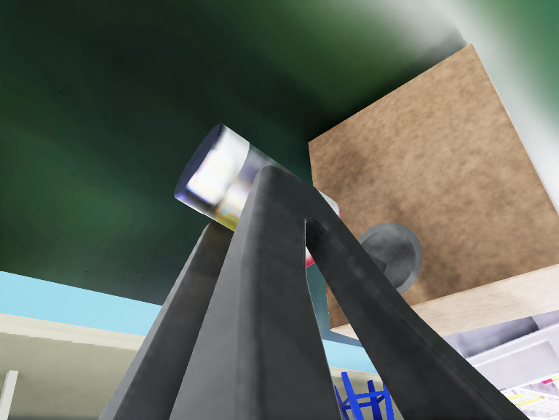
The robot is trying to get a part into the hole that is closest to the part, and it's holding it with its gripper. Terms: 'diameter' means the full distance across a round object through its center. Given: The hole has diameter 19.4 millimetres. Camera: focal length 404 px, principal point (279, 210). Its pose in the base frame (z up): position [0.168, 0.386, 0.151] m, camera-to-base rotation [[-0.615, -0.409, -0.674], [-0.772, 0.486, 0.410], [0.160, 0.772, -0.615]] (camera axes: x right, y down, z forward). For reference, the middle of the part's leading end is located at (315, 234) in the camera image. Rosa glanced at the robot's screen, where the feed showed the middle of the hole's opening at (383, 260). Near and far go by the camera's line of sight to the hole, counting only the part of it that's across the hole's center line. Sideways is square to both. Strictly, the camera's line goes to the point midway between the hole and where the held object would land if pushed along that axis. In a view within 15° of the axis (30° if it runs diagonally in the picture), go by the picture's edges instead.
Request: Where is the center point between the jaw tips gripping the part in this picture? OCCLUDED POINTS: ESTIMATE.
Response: (259, 205)
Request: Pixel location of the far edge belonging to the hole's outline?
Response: (359, 246)
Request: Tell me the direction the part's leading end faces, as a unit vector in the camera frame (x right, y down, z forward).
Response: [0.78, 0.50, 0.37]
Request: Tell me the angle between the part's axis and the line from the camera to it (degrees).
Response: 62
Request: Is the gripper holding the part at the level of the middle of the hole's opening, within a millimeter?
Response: No
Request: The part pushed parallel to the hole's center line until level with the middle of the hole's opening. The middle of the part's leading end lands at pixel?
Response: (378, 270)
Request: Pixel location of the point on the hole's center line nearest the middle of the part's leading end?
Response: (321, 222)
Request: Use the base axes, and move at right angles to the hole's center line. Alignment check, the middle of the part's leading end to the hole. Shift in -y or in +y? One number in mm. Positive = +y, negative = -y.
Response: -2.5
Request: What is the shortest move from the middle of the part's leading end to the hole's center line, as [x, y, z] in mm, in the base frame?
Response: [0.1, -2.5, -2.1]
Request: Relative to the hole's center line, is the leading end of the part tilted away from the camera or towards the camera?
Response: Towards
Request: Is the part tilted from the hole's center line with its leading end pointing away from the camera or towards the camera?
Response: Towards
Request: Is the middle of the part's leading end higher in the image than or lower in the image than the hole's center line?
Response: Lower
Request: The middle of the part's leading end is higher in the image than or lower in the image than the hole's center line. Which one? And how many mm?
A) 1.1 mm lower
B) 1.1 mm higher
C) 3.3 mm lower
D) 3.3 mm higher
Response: C
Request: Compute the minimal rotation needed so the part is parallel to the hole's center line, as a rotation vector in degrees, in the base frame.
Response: [1, -16, -9]
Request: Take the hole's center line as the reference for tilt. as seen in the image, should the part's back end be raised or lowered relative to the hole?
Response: it should be lowered.
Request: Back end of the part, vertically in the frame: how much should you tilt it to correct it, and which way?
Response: 2°, down
